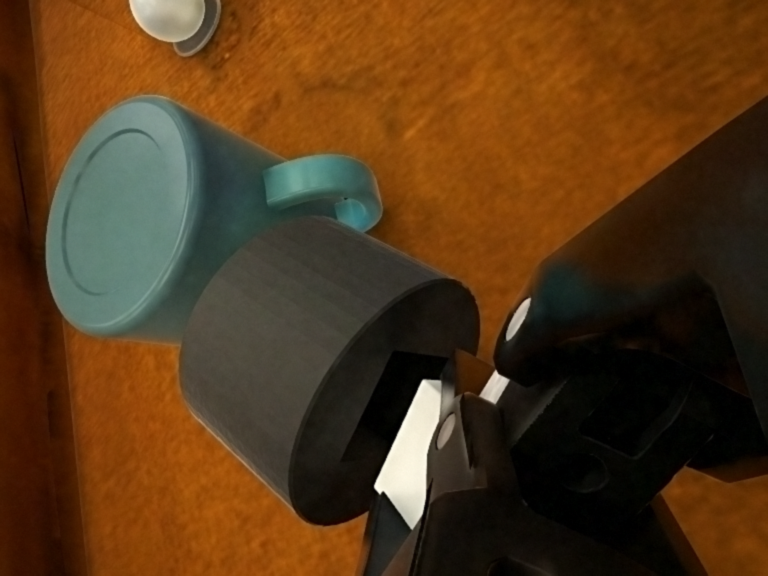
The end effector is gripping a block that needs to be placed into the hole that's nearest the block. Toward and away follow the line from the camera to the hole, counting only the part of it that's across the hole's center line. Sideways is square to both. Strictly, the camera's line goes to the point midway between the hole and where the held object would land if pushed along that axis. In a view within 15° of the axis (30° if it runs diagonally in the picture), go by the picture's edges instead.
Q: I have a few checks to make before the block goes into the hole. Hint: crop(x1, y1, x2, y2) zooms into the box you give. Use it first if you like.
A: crop(340, 306, 610, 576)
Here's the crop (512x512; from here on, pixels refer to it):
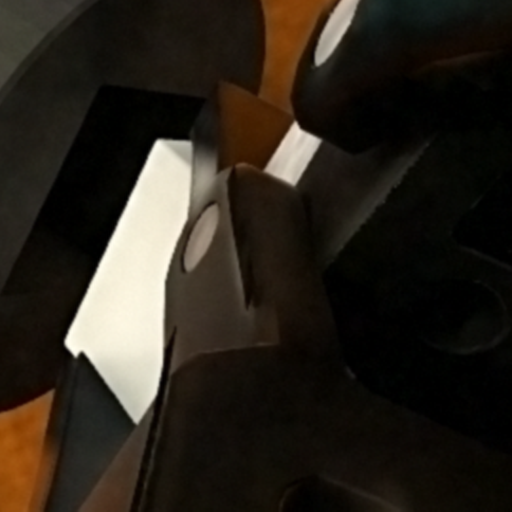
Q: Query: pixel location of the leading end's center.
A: (190, 241)
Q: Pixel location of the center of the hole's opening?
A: (111, 190)
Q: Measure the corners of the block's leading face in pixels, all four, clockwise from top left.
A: (154, 136), (308, 147), (219, 329), (60, 343)
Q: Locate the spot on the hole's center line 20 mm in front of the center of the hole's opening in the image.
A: (257, 292)
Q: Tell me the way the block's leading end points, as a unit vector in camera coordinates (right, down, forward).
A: [-0.55, -0.41, 0.72]
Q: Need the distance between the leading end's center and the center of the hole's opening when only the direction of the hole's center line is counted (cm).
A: 1.10 cm
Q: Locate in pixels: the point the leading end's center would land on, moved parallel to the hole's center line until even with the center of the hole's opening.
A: (112, 187)
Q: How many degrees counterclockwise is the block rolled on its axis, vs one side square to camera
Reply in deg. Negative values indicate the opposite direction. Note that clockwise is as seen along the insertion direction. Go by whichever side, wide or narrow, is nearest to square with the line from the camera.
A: 28.3
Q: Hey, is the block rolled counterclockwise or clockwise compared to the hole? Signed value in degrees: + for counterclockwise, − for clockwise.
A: 7.0
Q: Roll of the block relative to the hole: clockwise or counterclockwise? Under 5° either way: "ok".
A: Counterclockwise
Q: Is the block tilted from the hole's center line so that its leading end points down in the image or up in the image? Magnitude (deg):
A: Up, 7.5°
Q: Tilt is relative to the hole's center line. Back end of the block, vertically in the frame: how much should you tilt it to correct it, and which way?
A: 7.5°, up
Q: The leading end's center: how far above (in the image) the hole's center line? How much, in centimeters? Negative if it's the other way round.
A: 0.04
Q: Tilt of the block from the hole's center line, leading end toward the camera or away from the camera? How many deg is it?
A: Away, 12.3°
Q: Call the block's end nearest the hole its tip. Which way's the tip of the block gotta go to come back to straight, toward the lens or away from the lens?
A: Toward
